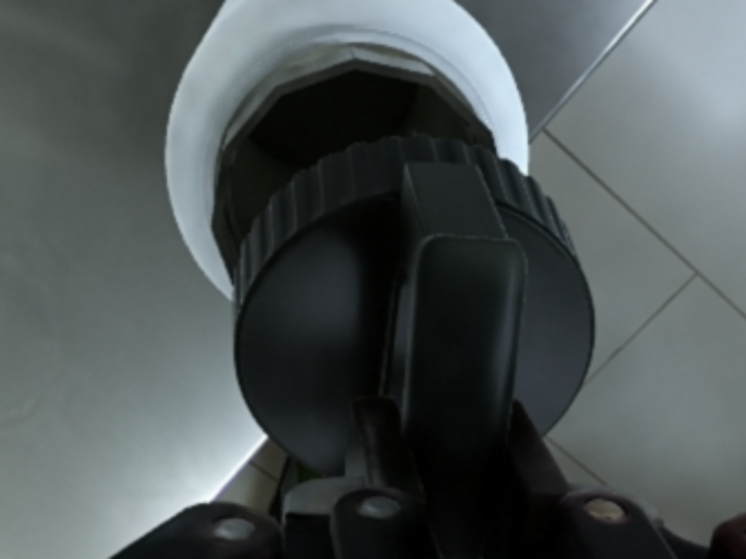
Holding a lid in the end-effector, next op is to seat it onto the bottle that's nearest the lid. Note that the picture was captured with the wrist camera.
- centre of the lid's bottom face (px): (402, 297)
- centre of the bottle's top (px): (360, 219)
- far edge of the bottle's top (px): (400, 350)
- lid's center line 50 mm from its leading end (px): (433, 455)
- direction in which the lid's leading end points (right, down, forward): [-0.04, -0.64, 0.76]
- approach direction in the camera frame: [-0.04, -0.47, 0.88]
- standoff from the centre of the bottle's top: 13 mm
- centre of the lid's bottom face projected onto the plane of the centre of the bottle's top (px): (396, 277)
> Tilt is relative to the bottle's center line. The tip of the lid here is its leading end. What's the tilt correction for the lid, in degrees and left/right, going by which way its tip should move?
3° left
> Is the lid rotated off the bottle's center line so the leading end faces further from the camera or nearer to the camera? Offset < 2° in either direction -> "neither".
nearer
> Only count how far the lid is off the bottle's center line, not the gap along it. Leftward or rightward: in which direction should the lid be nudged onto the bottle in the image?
Leftward
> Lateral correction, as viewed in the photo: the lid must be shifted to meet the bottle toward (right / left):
Left
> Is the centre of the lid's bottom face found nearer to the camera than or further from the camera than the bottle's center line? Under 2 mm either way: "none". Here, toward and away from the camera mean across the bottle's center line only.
further
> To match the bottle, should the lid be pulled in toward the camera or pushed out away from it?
Pulled in
